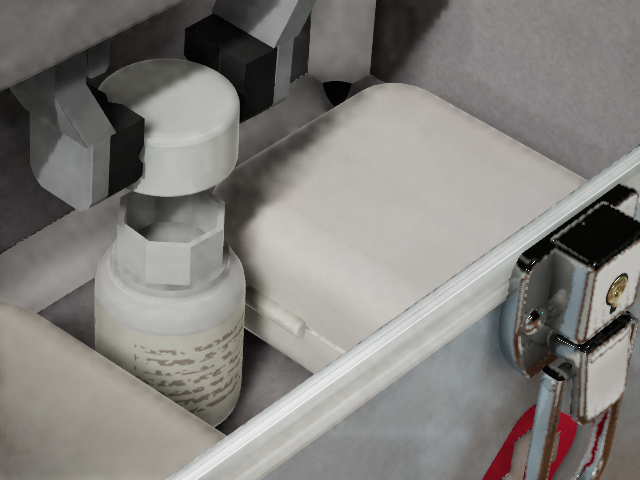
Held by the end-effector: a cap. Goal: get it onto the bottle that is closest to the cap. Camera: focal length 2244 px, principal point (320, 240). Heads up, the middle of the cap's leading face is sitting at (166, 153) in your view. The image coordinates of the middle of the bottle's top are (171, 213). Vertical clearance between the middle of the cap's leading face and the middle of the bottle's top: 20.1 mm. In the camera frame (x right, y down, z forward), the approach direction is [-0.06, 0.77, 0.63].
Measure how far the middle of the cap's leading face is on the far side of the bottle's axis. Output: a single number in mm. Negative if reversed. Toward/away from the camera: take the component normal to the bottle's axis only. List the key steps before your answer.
Leading end at (166, 153), bottle at (171, 213)
Gap along the axis ≈ 20.1 mm
Pushed straight on, it lands at (165, 228)
Its miss has a component of 15.7 px toward the camera
Scale that way ≈ 2.93 px/mm
Offset = 15.7 / 2.93 = 5.4 mm
Final answer: -5.4

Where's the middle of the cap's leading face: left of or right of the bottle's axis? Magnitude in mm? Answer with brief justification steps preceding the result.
Leading end at (166, 153), bottle at (171, 213)
Gap along the axis ≈ 20.1 mm
Pushed straight on, it lands at (165, 228)
Its miss has a component of 5.8 px left
Scale that way ≈ 4.68 px/mm
Offset = 5.8 / 4.68 = 1.2 mm
Final answer: Left, 1.2 mm

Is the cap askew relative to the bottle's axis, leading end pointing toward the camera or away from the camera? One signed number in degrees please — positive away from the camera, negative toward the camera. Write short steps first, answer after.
If it were straight, the cap would be seen about 53° from end-on
It's seen about 53° from end-on
Its upper end leans 53 - 53 = 0°
Final answer: 0

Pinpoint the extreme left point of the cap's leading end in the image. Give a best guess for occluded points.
(95, 152)

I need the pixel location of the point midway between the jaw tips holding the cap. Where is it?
(162, 147)
